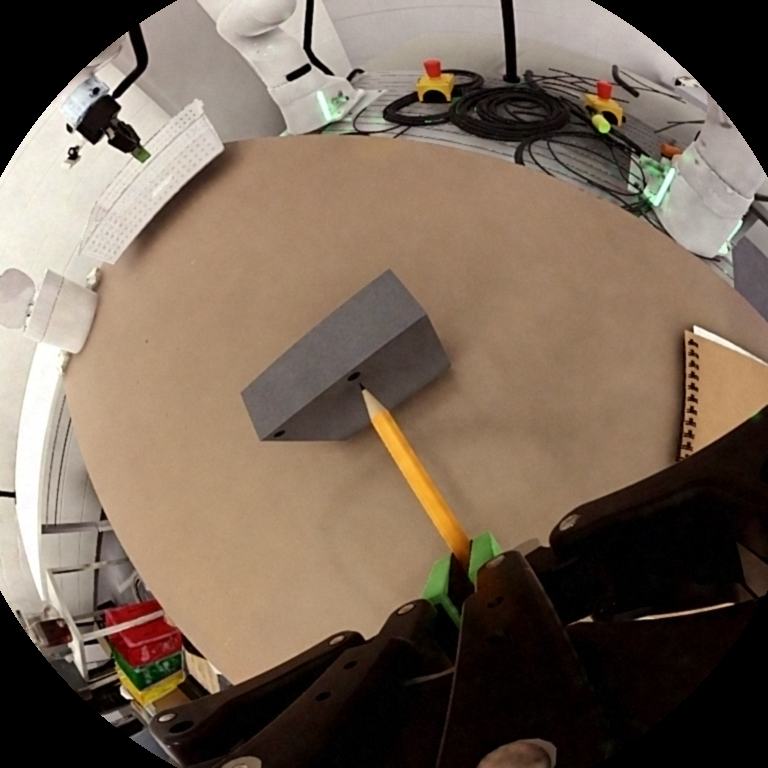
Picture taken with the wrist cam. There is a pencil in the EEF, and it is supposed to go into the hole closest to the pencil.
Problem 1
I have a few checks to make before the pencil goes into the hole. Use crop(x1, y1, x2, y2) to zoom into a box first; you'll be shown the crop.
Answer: crop(310, 350, 410, 450)
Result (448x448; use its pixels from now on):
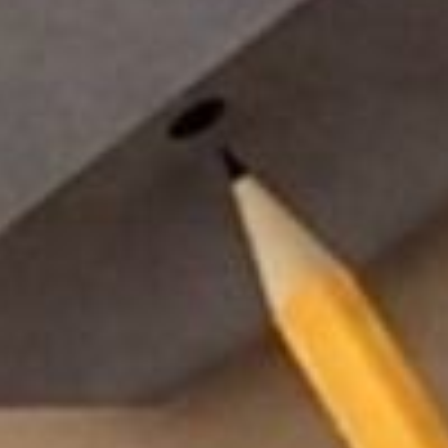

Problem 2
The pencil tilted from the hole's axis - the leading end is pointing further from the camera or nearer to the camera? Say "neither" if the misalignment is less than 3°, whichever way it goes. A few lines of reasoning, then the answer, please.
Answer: If it were straight, the pencil would be seen about 69° from end-on
It's seen about 69° from end-on
Its rear end leans 69 - 69 = 0°
Final answer: neither

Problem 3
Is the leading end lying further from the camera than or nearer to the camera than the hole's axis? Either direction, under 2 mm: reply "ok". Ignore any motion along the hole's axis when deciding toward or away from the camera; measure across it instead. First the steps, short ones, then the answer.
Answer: Leading end at (220, 145), hole at (197, 118)
Gap along the axis ≈ 1.9 mm
Pushed straight in, it lands at (210, 128)
Its miss has a component of 14.7 px further from the camera
Scale that way ≈ 4.3 px/mm
Offset = 14.7 / 4.3 = 3.4 mm
Final answer: further

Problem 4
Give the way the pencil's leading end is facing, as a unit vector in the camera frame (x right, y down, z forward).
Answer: [-0.51, -0.80, 0.32]

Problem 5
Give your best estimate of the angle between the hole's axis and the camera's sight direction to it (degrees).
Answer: 67°

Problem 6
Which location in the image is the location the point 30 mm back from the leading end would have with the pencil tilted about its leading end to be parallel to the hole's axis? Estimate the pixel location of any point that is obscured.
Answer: (399, 433)
